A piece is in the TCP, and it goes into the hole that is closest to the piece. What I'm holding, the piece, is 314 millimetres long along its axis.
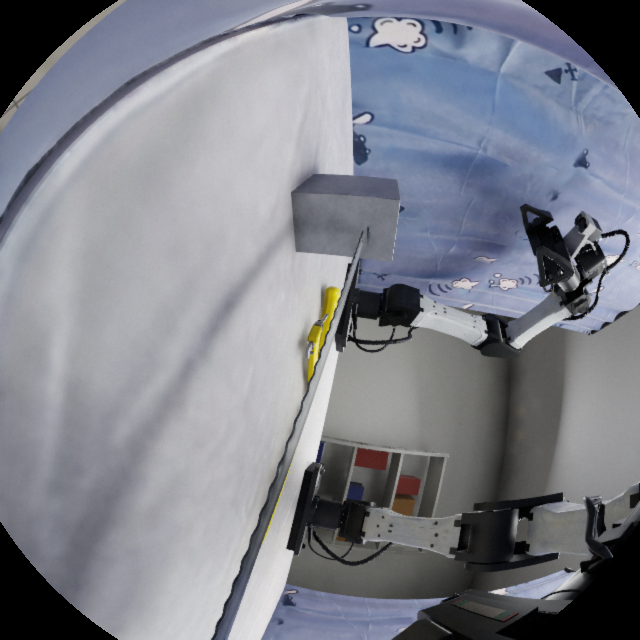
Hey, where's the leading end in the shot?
(363, 235)
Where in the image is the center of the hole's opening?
(368, 235)
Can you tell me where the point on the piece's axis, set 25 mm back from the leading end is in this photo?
(357, 253)
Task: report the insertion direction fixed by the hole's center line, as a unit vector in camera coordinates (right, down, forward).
[0.23, -0.68, 0.70]
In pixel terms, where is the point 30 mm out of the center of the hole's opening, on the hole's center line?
(364, 258)
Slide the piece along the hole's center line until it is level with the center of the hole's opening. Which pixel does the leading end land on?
(363, 234)
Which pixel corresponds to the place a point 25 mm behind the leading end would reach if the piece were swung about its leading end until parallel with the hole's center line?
(359, 254)
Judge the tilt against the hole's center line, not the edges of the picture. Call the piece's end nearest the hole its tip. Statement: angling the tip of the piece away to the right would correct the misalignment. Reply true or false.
false
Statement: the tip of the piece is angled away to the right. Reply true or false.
true
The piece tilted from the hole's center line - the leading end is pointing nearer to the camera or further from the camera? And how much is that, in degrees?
1° further
